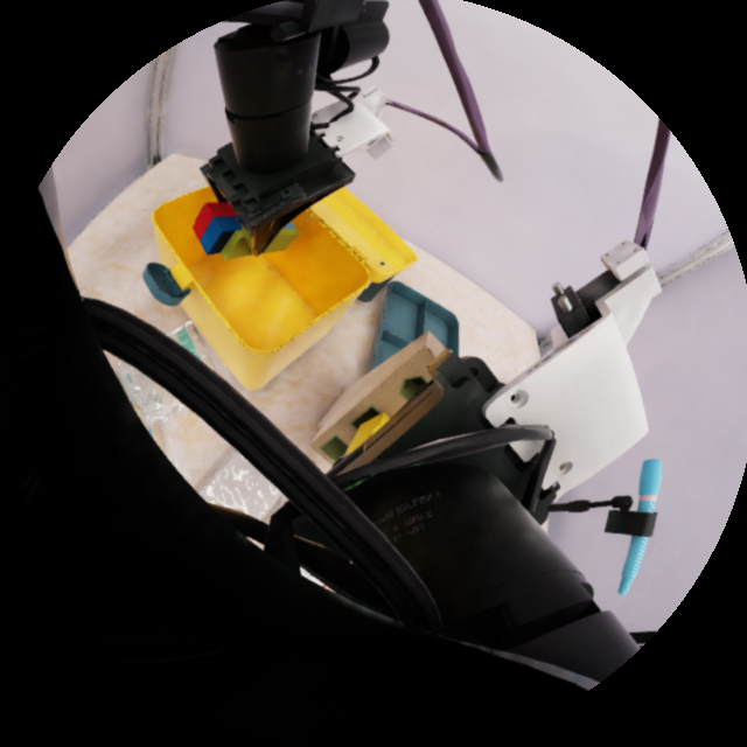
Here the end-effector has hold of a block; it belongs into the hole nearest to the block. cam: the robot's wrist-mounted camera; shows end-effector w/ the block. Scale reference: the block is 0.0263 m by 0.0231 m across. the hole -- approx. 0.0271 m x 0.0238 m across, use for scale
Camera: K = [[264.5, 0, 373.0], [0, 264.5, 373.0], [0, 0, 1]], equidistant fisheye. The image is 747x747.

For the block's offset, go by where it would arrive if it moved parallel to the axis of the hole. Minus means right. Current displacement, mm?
-7.7 mm
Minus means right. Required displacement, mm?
7.7 mm
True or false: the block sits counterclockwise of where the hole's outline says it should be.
False.
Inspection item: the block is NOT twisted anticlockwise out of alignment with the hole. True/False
True
